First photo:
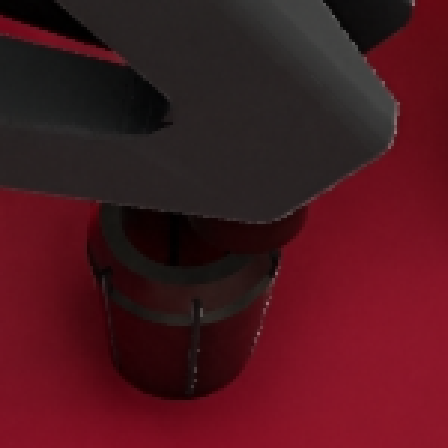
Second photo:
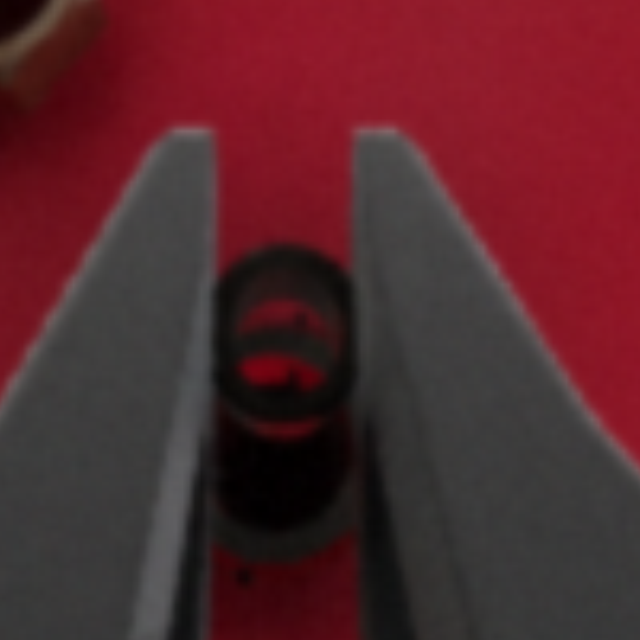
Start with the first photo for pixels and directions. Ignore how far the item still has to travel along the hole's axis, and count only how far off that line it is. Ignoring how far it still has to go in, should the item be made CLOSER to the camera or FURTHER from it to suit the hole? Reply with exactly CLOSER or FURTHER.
FURTHER
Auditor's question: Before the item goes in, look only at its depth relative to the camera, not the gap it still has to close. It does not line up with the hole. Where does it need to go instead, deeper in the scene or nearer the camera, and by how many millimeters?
Deeper in the scene, 1.1 mm
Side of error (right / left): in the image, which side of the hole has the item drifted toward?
Right
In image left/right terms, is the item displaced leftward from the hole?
No
